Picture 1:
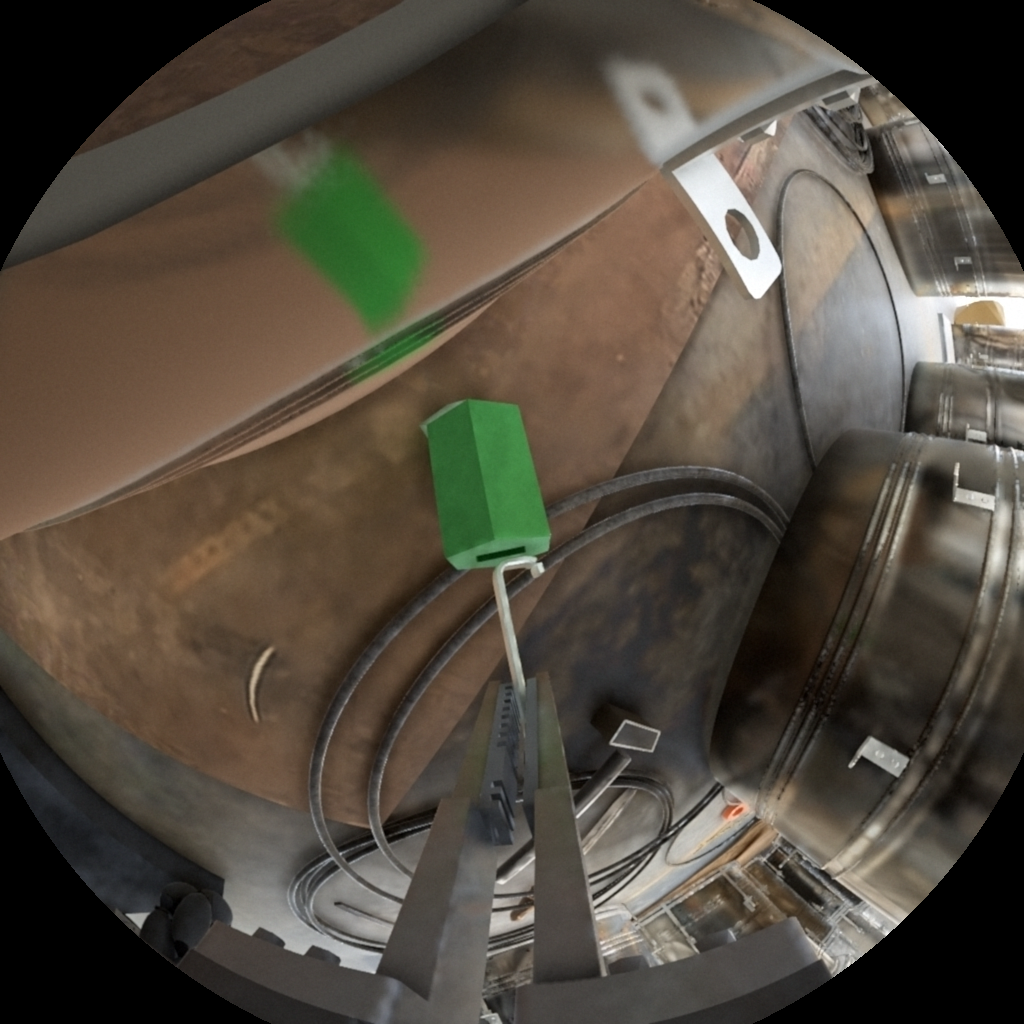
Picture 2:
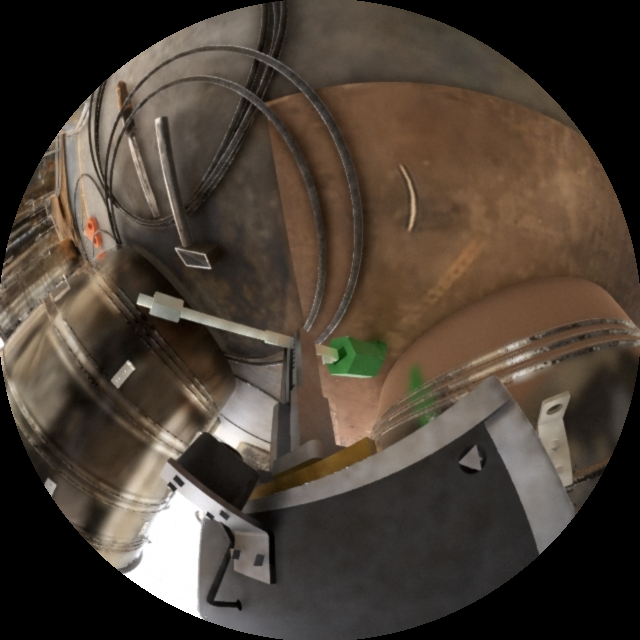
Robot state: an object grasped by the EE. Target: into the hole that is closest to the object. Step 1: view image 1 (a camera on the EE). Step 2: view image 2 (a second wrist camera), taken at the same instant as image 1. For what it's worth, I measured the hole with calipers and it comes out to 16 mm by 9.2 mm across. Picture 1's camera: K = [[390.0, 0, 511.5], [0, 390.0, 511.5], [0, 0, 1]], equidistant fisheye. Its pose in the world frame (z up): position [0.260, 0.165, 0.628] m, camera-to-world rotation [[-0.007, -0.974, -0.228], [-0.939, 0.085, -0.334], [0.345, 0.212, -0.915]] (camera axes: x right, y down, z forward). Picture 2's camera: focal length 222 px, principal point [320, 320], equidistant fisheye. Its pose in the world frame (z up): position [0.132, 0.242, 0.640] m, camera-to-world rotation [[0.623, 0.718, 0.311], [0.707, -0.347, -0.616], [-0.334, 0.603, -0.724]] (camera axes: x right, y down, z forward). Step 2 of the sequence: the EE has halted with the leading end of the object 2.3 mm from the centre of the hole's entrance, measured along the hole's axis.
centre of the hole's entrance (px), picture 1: [500, 554]
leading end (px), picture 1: [514, 559]
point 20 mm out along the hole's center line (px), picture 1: [513, 617]
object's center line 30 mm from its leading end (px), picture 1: [534, 655]
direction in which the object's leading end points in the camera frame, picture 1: [-0.19, -0.93, 0.32]
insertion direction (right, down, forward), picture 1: [-0.20, -0.92, 0.33]
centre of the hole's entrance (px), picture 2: [338, 355]
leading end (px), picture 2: [333, 357]
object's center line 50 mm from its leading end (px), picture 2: [286, 346]
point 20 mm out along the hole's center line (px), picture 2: [322, 352]
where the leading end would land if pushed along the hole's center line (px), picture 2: [335, 357]
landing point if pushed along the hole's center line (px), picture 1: [513, 552]
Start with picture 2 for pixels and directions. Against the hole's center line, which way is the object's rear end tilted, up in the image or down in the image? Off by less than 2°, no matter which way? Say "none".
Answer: none
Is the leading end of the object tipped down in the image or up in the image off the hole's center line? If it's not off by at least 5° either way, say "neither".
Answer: neither
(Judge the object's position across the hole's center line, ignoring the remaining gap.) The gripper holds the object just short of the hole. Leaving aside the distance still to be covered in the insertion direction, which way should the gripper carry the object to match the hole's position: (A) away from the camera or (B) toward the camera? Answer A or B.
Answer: B
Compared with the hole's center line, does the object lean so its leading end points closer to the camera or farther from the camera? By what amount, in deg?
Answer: 0°
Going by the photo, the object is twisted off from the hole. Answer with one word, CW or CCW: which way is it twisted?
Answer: CW
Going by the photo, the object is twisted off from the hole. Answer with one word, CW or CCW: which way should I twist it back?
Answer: CCW
